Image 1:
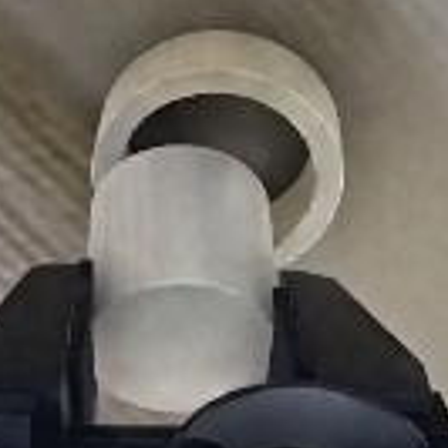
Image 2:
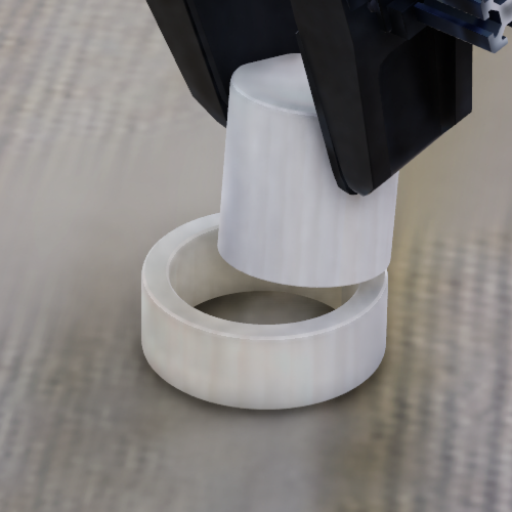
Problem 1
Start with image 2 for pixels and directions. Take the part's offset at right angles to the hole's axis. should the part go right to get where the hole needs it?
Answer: no
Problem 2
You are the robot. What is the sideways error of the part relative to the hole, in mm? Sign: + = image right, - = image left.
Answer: +6.5 mm
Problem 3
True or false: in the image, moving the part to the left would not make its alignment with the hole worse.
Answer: True
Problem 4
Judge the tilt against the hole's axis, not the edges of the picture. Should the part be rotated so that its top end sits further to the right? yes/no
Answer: no
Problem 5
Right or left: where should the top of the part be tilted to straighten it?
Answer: left
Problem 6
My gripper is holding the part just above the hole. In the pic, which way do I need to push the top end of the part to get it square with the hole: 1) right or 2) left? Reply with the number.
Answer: 2
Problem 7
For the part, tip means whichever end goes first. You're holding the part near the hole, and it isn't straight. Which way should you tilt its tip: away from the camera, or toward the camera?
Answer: away
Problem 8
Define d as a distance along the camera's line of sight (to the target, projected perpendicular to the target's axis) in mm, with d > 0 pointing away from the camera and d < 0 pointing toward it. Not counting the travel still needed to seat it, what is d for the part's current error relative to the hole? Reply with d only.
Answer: -1.6
